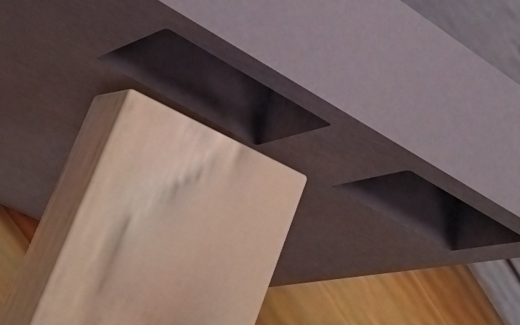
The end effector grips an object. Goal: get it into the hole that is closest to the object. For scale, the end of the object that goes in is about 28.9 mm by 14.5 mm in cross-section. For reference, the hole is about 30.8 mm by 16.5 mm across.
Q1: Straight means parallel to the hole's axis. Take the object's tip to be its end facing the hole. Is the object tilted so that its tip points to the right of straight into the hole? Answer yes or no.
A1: yes

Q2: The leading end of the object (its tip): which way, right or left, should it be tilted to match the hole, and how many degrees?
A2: Left, 9°

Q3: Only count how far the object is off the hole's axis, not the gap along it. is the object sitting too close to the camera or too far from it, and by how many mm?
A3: too far from the camera, 1.8 mm

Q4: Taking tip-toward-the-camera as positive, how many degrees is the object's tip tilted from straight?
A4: 11 degrees

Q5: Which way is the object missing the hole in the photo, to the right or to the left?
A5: It's missing it to the left.
